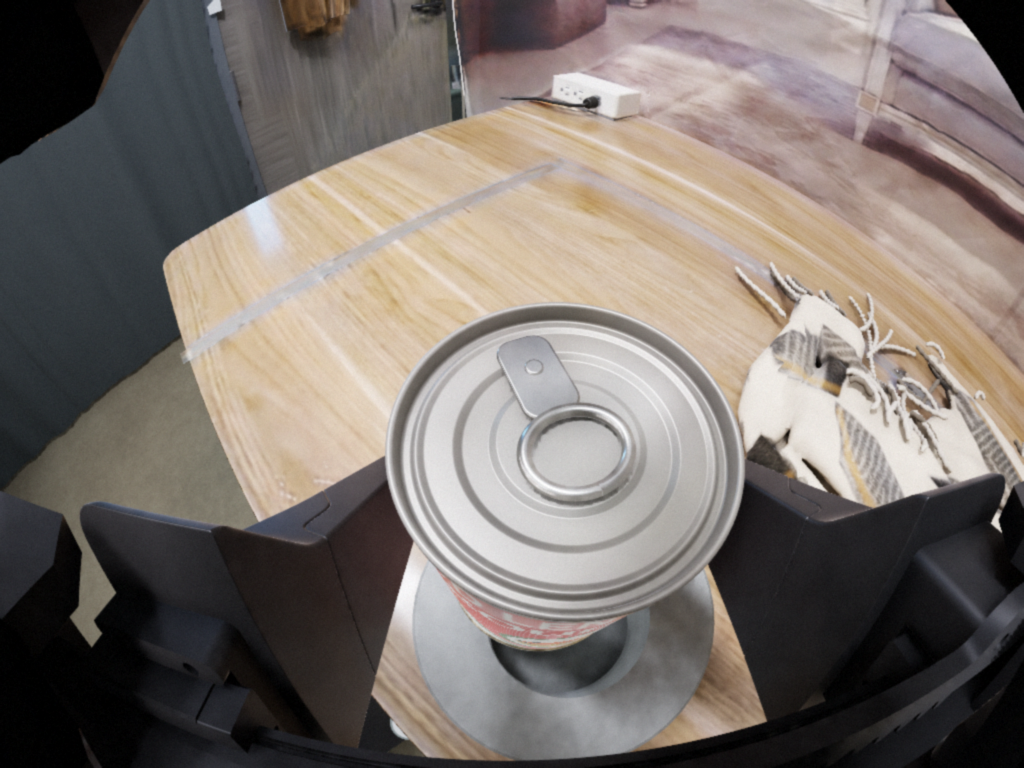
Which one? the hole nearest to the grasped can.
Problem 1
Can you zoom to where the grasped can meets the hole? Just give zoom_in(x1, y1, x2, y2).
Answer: zoom_in(360, 310, 740, 690)
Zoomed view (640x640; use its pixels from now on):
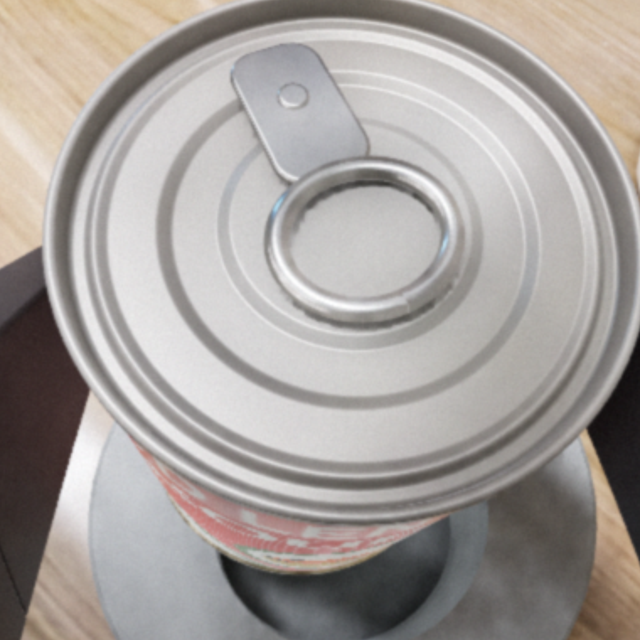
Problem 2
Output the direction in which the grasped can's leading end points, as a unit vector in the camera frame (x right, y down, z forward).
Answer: [0.00, 0.61, 0.80]
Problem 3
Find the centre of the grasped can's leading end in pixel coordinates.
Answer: (301, 430)
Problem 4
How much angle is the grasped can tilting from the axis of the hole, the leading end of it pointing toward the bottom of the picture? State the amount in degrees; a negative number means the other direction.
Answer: 1.1
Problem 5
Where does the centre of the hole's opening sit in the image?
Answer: (353, 518)
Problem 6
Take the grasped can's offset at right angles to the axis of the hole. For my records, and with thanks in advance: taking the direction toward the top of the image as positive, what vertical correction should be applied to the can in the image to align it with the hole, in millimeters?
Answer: -19.4 mm
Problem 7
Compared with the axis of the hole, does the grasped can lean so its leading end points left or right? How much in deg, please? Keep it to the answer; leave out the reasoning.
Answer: Right, 0.4 degrees
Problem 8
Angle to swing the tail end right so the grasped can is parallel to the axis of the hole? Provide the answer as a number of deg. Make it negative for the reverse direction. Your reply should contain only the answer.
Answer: 0.4
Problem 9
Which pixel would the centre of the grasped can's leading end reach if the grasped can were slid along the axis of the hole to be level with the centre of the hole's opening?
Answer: (296, 444)
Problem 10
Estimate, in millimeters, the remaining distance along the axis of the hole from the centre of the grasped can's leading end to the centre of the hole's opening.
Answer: Can't tell exactly from nearly end-on: roughly 8 to 28 mm. A side view would help.
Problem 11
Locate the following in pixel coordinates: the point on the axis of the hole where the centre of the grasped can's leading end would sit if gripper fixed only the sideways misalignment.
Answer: (363, 511)
